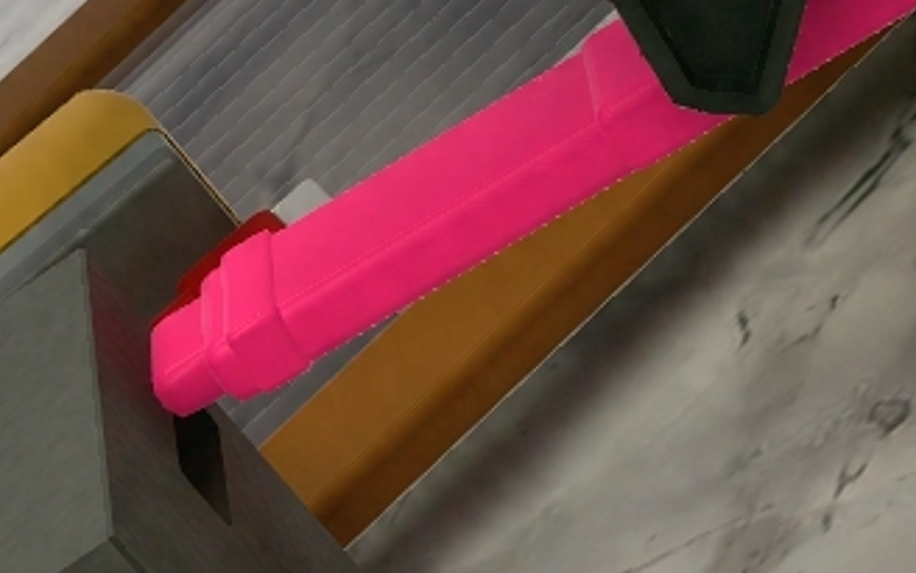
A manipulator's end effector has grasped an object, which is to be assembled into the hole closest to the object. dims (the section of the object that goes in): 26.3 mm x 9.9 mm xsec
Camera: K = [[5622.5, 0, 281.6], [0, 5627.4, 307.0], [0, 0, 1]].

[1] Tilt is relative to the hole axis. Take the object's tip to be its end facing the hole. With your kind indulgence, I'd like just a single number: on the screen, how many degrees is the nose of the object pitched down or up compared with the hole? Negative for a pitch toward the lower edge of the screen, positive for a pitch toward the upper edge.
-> +4°
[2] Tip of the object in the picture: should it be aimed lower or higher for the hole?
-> lower
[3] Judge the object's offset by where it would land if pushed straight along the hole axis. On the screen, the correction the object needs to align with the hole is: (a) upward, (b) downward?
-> (b) downward
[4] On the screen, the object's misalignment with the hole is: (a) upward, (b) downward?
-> (a) upward
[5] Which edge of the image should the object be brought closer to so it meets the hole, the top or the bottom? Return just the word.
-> bottom
